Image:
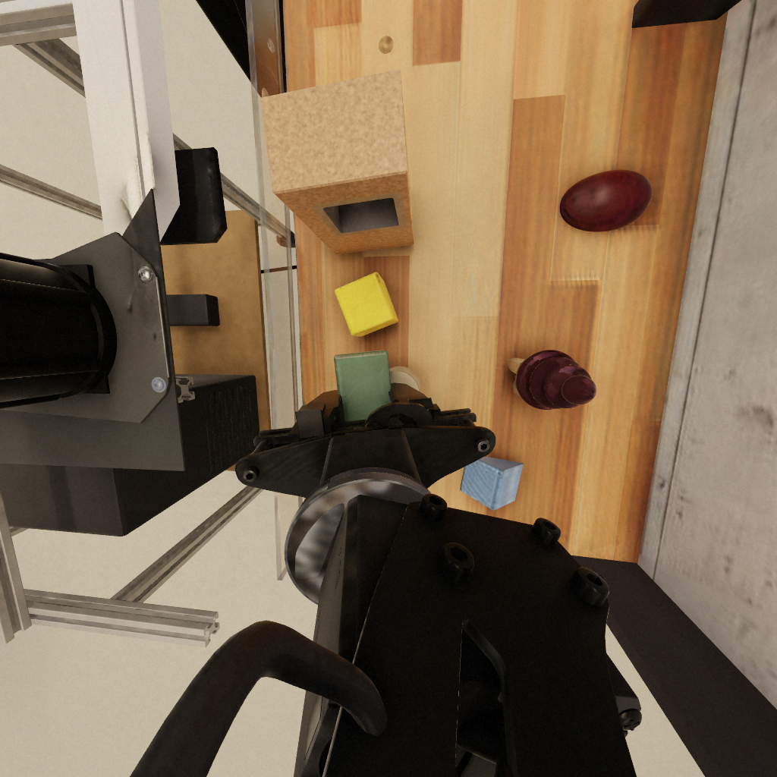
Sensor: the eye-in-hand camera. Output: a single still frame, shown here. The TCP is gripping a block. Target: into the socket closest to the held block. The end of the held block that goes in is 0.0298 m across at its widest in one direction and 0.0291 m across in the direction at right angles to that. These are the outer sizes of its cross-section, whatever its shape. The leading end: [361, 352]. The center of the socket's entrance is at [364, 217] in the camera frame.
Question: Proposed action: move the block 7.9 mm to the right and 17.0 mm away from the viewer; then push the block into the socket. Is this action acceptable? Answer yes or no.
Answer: No. That move goes the wrong way. Roll the block 9° anticlockwise, as seen from its rear end. Shift the block 7.9 mm to the right and 17.0 mm toward the viewer. Then slide it straight in.
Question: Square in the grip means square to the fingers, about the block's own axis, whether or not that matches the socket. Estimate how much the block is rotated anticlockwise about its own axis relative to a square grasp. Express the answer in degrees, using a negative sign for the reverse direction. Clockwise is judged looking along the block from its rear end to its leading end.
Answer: 2
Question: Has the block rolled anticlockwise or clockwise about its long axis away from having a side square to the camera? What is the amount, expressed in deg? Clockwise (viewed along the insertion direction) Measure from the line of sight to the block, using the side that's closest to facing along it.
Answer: anticlockwise, 3°
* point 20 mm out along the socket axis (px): [367, 259]
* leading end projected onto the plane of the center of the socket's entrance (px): [350, 231]
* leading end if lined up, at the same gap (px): [376, 351]
